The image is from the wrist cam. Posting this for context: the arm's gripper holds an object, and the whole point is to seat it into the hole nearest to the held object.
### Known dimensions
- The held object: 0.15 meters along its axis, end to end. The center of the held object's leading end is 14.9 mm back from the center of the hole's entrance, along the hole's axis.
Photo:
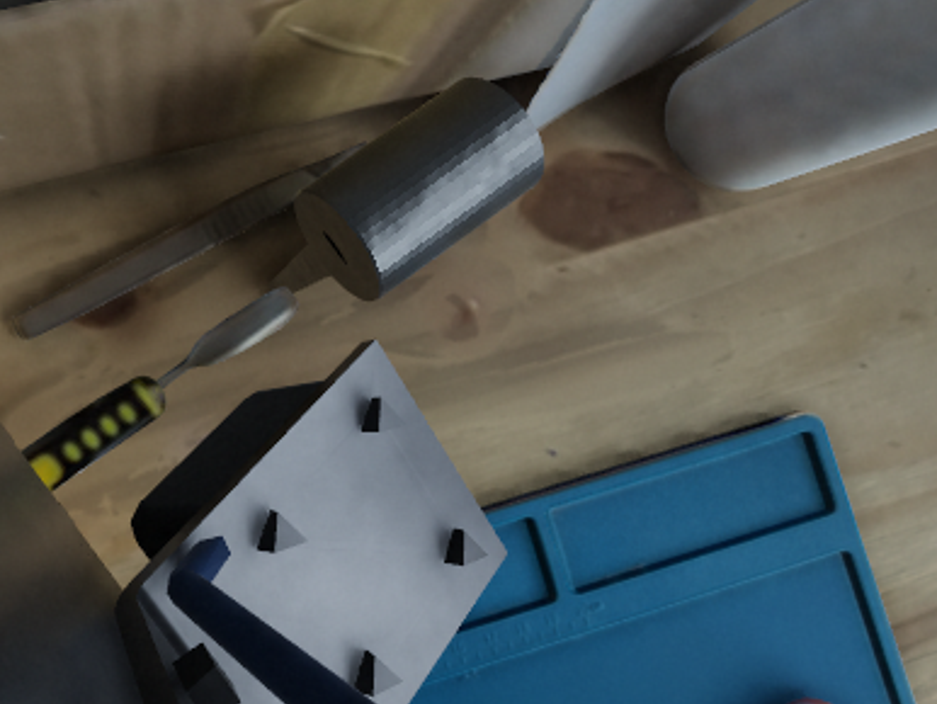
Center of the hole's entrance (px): (335, 247)
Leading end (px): (294, 295)
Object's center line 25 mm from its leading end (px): (200, 361)
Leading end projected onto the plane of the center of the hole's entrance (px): (348, 256)
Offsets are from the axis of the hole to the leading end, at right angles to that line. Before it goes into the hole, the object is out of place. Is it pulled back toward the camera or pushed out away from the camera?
Pulled back
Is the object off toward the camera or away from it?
toward
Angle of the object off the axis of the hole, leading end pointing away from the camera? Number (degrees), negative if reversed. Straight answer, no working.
0
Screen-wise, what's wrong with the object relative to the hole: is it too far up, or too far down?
It's too far down on the screen.
